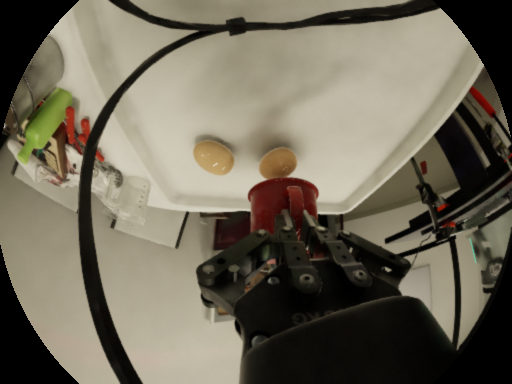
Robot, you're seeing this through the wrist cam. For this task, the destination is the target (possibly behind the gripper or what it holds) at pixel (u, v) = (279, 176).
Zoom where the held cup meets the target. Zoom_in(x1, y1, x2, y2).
zoom_in(250, 150, 350, 250)
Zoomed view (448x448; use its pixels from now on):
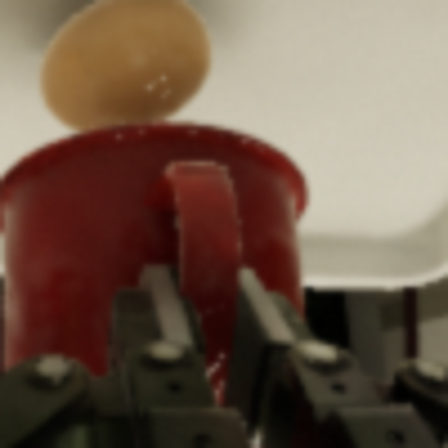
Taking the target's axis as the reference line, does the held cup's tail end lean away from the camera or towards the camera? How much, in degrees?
Towards, 1°
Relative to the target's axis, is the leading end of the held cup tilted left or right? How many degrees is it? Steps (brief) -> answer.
Leading end at [148, 203]
10 mm back along its center line: [149, 234]
If it were straight, that would be at [149, 234]
The difference has a component of 0.1 px right
At about 3.49 px/mm, that's 0.1 / 3.49 = 0.0 mm
Its tail end leans asin(0.0 / 10) = 0° that way
Answer: 0°
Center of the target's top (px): [133, 117]
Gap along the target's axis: 30.9 mm
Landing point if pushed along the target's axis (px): [143, 114]
